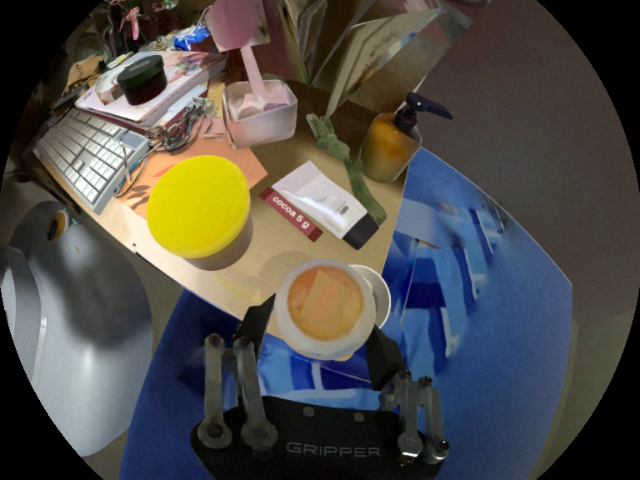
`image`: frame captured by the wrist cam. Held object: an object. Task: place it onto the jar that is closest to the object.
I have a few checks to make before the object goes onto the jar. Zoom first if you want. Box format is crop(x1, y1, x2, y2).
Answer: crop(140, 200, 420, 480)
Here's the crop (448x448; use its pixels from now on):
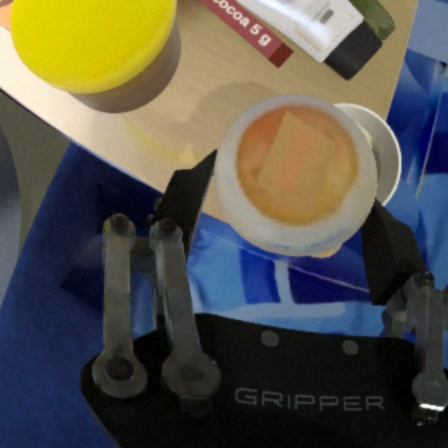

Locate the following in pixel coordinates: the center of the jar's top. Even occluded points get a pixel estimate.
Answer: (347,161)

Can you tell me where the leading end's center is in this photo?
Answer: (292,177)

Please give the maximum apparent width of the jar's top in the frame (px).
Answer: 118

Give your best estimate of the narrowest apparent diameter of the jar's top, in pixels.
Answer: 112

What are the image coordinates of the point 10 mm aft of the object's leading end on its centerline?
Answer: (297,173)

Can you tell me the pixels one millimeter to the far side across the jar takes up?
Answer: 1.8

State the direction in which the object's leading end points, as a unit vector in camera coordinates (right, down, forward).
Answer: [-0.22, 0.46, 0.86]

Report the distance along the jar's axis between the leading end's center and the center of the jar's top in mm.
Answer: 14.6 mm

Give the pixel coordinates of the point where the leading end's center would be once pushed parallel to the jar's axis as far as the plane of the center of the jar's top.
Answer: (286,179)

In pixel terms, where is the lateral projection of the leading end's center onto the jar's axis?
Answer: (358,158)

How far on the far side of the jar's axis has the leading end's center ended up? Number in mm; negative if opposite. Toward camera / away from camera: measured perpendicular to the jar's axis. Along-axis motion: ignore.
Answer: -32.8

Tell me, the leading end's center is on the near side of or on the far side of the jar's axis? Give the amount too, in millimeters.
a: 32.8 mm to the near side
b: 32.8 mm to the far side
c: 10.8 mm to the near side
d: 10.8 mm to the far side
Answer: a

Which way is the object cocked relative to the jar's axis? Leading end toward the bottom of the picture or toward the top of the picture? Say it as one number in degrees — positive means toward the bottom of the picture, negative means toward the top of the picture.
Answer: 7

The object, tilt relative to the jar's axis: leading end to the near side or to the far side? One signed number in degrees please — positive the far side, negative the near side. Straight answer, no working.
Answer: -4

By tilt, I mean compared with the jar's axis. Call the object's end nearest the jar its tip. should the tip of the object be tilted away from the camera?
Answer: yes
